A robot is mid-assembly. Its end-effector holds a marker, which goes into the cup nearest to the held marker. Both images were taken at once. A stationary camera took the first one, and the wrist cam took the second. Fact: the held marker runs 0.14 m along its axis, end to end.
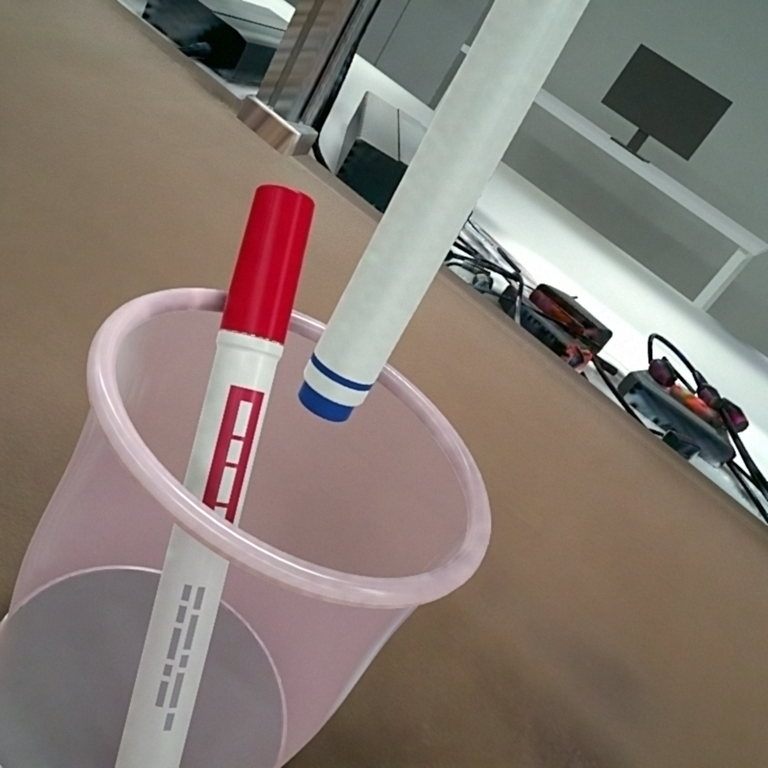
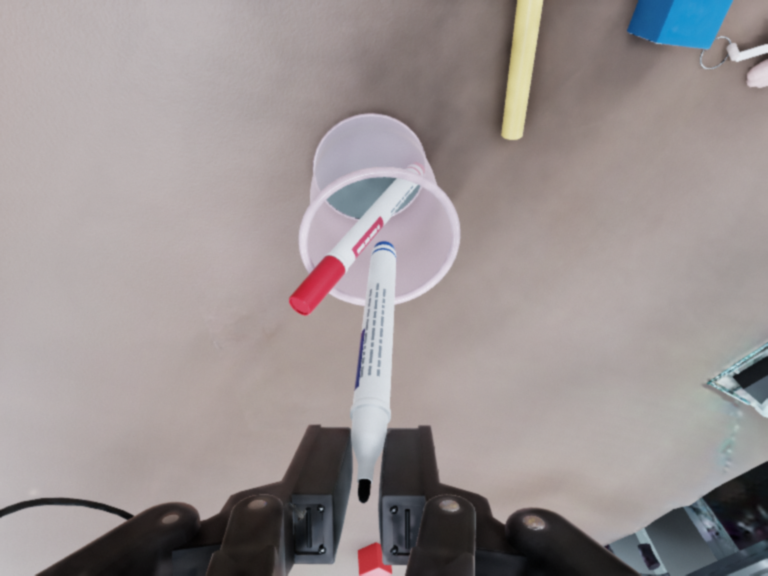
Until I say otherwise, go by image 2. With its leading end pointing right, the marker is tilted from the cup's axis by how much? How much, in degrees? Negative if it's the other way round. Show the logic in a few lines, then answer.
Leading end at (384, 249)
50 mm back along its center line: (379, 310)
If it were straight, that would be at (394, 309)
The difference has a component of 15.9 px left
At about 2.17 px/mm, that's 15.9 / 2.17 = 7.3 mm
Its back end leans asin(7.3 / 50) = 8° that way, so its leading end points right
Final answer: +8
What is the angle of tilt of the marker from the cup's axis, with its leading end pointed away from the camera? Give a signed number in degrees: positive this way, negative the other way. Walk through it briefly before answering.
Leading end at (384, 249)
50 mm back along its center line: (379, 310)
If it were straight, that would be at (394, 309)
The difference has a component of 0.1 px closer to the camera
At about 1.64 px/mm, that's 0.1 / 1.64 = 0.1 mm
Its back end leans asin(0.1 / 50) = 0° that way
Final answer: 0
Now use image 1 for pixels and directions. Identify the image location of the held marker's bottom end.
(322, 406)
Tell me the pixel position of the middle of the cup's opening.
(313, 416)
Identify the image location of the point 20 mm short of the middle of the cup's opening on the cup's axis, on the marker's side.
(360, 340)
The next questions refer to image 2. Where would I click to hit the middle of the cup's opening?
(381, 246)
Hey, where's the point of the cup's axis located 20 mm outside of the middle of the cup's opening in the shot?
(384, 267)
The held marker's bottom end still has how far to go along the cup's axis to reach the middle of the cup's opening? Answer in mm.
3.8 mm
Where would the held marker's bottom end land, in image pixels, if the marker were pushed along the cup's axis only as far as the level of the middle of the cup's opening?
(383, 245)
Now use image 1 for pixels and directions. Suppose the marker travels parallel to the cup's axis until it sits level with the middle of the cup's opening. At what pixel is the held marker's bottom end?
(313, 420)
